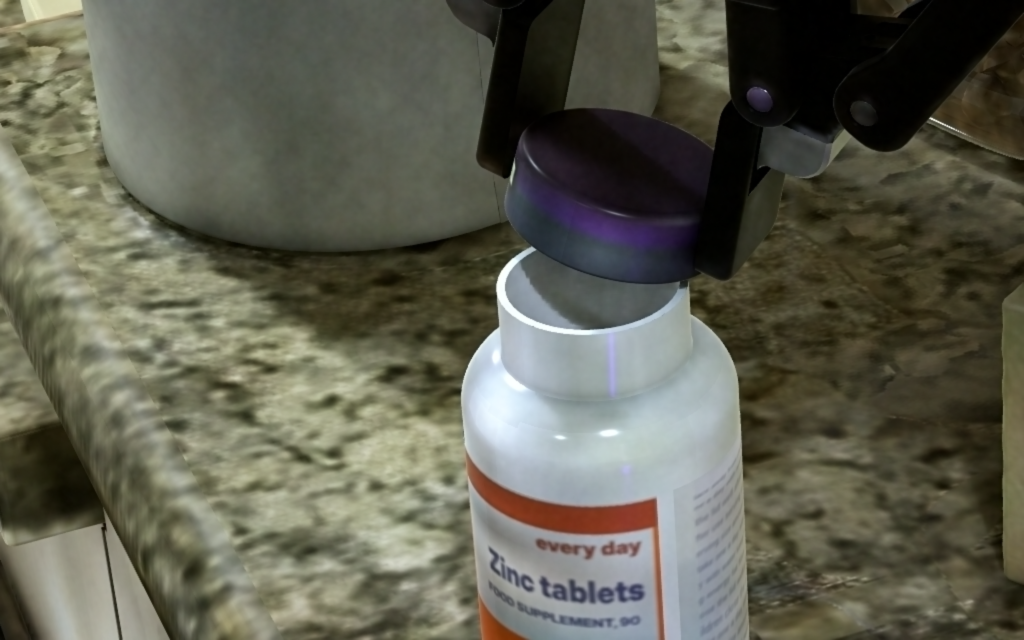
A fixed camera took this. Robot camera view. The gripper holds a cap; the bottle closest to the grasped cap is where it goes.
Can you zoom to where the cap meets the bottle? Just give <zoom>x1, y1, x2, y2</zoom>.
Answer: <zoom>390, 20, 850, 480</zoom>
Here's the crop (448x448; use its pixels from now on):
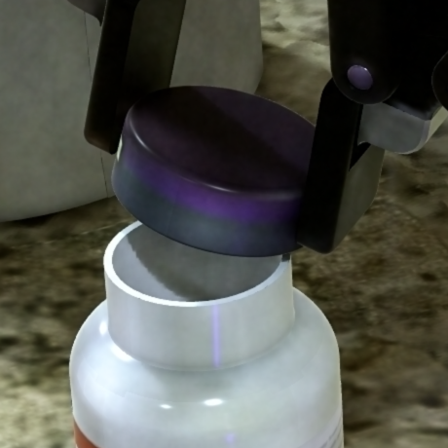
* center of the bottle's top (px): (197, 255)
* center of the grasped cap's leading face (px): (216, 200)
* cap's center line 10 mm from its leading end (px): (228, 153)
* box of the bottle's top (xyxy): [103, 206, 290, 306]
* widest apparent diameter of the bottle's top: 187 px
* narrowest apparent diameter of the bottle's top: 99 px
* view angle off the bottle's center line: 58°
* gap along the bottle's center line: 5.8 mm
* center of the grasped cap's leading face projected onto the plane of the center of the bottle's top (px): (218, 228)

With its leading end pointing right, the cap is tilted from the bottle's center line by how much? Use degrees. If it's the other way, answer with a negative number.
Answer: -16

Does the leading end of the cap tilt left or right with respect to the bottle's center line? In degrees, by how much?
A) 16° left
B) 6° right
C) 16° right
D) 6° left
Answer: A

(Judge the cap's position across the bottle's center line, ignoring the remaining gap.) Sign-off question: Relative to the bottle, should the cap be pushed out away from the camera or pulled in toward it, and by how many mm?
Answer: In toward the camera, 8.9 mm

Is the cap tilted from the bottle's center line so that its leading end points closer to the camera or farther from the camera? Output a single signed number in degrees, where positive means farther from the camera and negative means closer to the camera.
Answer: -1
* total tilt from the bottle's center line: 16°
